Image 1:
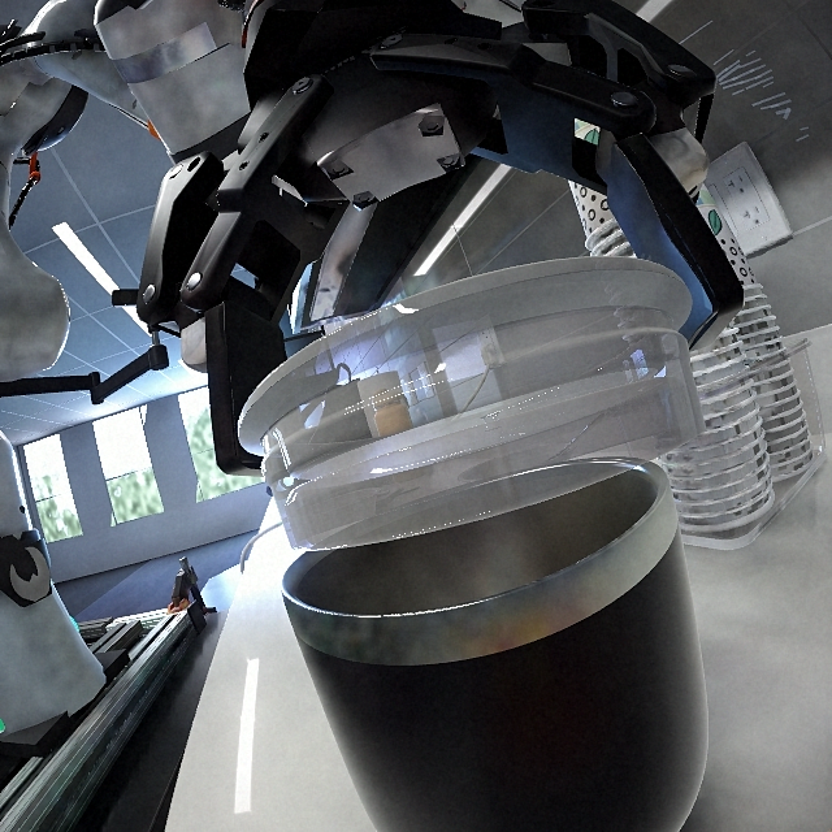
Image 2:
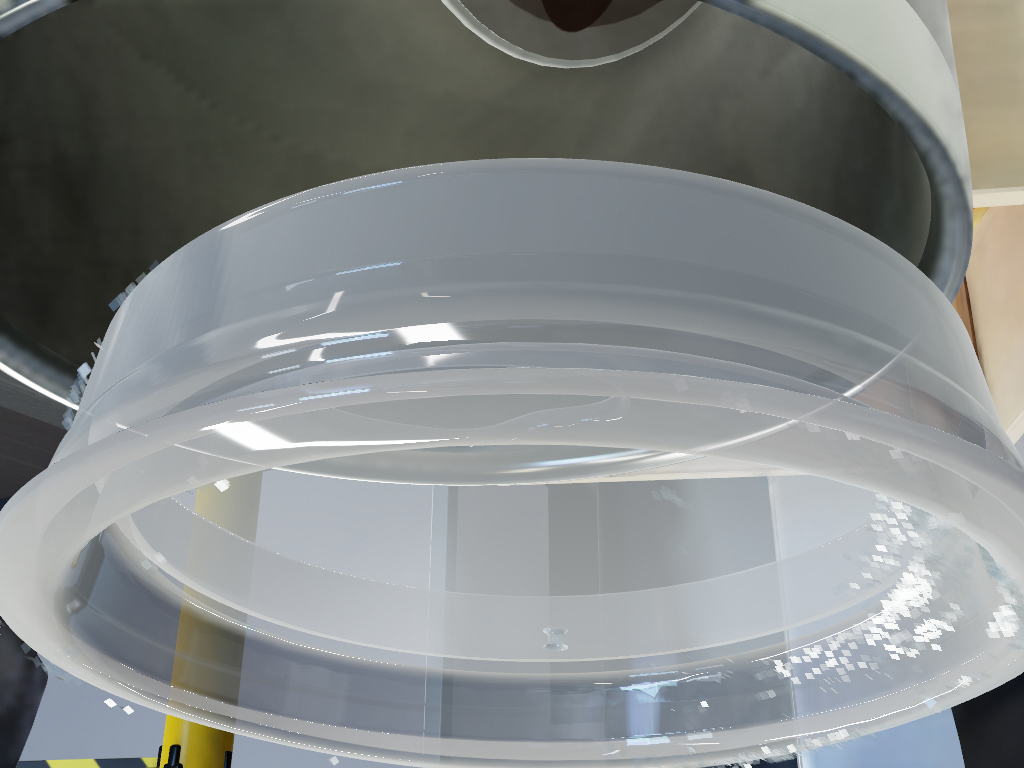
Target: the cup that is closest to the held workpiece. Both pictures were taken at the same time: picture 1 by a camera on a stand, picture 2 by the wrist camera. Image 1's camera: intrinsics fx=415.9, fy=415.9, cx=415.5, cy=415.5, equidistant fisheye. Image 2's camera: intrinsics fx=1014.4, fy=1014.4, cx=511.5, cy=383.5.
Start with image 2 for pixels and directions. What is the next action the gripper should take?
Swing the held workpiece's tail end 8.0° away from the camera, pivoting on its leading end. Move the held workpiece 7.6 mm left and 10.2 mm toward the camera. Then guide it straight in.
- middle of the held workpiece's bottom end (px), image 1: (496, 489)
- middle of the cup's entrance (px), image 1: (469, 517)
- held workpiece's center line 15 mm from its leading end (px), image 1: (472, 406)
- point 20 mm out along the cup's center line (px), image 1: (441, 422)
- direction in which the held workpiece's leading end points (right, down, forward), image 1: [0.26, 0.95, -0.16]
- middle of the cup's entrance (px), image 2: (438, 330)
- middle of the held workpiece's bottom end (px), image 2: (528, 450)
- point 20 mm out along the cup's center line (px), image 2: (428, 582)
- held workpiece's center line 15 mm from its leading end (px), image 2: (527, 620)
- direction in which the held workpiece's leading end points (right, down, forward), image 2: [0.01, -0.85, 0.53]
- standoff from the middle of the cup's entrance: 6.3 mm
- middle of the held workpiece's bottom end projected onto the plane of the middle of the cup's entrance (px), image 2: (528, 383)
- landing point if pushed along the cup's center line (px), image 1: (505, 523)

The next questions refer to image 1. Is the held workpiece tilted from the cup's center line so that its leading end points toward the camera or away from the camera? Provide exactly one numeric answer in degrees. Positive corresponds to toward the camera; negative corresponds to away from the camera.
8.0

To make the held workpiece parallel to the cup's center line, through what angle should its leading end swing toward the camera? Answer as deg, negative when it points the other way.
-8.0
